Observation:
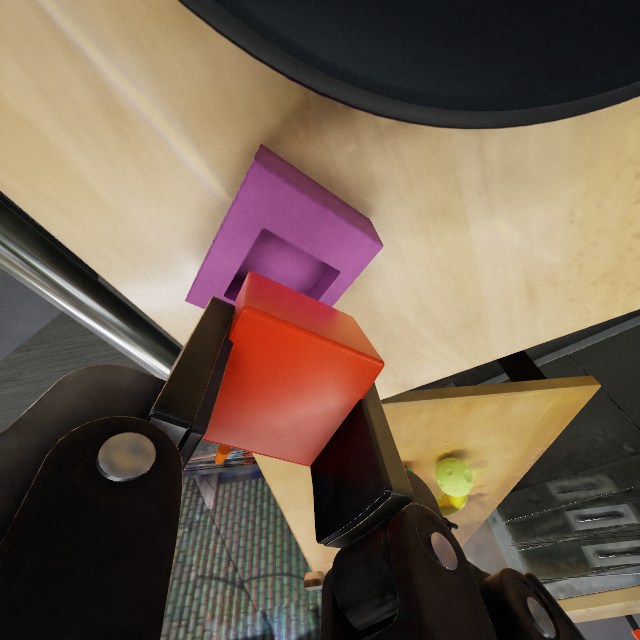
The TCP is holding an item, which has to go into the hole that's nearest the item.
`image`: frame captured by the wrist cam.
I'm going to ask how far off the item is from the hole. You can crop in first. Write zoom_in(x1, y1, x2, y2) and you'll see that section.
zoom_in(140, 110, 530, 500)
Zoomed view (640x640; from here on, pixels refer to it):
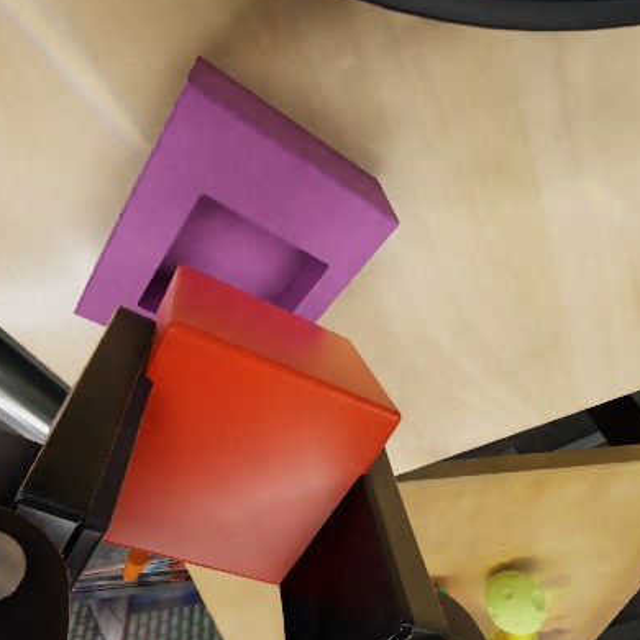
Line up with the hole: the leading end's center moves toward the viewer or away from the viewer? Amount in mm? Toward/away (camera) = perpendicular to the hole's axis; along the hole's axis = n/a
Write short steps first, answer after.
Leading end at x=229, y=381, hole at x=232, y=285
Gap along the axis ≈ 36.4 mm
Pushed straight in, it lands at x=233, y=273
Its miss has a component of 12.3 px toward the viewer
Scale that way ≈ 3.61 px/mm
Offset = 12.3 / 3.61 = 3.4 mm
=> Away, 3.4 mm
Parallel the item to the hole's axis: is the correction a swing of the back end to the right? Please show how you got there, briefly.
Leading end at x=229, y=381
20 mm back along its center line: x=236, y=446
If it were straight, that would be at x=225, y=475
The difference has a component of 9.3 px to the right
At about 6.94 px/mm, that's 9.3 / 6.94 = 1.3 mm
Its back end leans asin(1.3 / 20) = 4° that way, so its leading end points to the left
=> No
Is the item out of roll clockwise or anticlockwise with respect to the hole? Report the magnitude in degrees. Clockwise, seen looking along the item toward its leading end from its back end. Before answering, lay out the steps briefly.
Across its leading end, its midline runs from x=140, y=346 to x=308, y=412
Matched to the hole, that would run from x=143, y=341 to x=305, y=416
So it's rolled about 4° anticlockwise
=> Anticlockwise, 4°
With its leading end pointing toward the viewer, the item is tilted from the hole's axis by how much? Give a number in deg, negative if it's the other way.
-16
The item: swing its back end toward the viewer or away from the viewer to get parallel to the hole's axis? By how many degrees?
Away, 16°
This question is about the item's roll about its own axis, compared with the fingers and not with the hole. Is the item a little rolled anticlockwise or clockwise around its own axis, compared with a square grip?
Anticlockwise
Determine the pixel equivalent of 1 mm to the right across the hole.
4.2
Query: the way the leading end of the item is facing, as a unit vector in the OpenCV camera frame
[-0.17, -0.40, 0.90]
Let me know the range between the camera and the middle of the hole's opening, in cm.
12.1 cm
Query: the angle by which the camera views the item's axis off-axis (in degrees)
28°
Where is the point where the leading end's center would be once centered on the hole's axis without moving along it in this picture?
x=227, y=394
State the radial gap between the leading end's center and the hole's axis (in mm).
3.4 mm
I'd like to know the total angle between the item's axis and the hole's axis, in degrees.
17°
